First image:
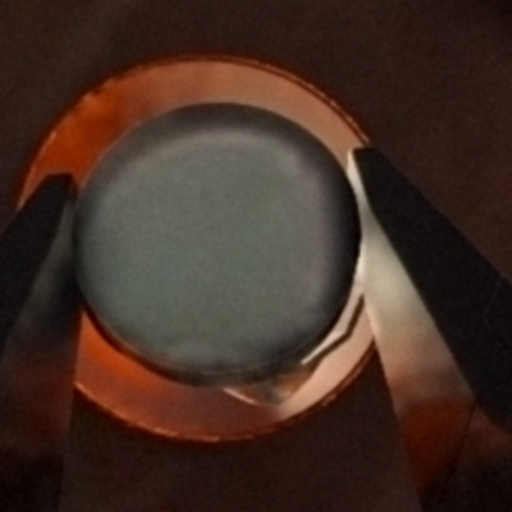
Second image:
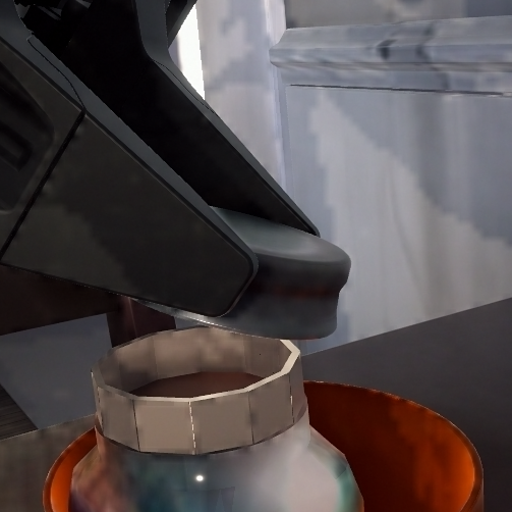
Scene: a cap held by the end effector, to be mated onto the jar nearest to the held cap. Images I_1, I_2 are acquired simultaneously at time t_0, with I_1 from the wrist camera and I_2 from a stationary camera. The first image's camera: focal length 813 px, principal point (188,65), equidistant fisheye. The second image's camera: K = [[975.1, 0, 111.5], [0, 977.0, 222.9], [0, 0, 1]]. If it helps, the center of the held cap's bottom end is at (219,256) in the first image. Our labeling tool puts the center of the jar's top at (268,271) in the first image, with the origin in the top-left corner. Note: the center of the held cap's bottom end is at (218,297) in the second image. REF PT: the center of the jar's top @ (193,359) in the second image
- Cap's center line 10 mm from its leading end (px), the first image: (216,231)
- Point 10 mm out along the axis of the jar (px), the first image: (281,266)
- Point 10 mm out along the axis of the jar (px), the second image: (187,304)
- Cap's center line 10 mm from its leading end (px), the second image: (231,244)
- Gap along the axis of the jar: 8 mm
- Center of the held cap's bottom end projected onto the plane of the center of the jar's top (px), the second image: (222,340)
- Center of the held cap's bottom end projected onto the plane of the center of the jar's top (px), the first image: (212,260)
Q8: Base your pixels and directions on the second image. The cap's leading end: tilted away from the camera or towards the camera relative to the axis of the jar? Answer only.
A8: Towards
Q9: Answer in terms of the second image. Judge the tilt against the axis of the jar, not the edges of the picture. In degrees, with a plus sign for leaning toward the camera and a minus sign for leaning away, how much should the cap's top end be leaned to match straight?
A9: +3°
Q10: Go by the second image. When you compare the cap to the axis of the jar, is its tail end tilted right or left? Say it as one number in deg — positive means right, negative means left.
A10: 19
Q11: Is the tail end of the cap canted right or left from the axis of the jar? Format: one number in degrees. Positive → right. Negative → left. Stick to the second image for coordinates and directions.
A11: 19
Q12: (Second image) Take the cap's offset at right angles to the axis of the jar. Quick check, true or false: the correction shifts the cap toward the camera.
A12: True
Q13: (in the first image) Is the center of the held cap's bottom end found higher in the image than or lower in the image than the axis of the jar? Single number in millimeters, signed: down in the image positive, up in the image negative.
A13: -2
